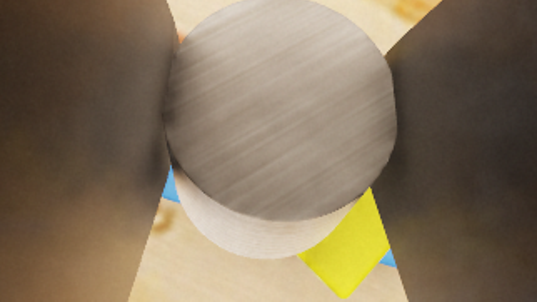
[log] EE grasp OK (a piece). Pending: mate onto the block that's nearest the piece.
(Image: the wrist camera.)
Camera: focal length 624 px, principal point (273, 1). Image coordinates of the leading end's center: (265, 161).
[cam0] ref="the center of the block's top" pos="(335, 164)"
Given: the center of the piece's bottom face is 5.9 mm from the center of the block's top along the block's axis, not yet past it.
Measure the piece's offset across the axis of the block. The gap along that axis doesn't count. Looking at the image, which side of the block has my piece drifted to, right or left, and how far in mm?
Left, 12.5 mm
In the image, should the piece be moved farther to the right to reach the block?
Yes
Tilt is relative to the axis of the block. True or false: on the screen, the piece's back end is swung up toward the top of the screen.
True
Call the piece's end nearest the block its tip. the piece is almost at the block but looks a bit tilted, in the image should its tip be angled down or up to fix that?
its tip should be angled up.
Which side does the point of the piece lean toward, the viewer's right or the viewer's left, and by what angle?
The viewer's left, 2.4°
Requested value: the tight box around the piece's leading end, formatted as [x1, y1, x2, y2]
[173, 77, 355, 259]
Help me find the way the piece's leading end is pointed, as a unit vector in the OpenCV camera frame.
[-0.08, 0.51, 0.86]
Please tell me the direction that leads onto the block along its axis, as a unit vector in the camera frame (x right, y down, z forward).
[-0.04, 0.32, 0.95]
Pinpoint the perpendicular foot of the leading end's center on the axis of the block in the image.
(340, 161)
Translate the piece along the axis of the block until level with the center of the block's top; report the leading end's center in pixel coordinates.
(264, 164)
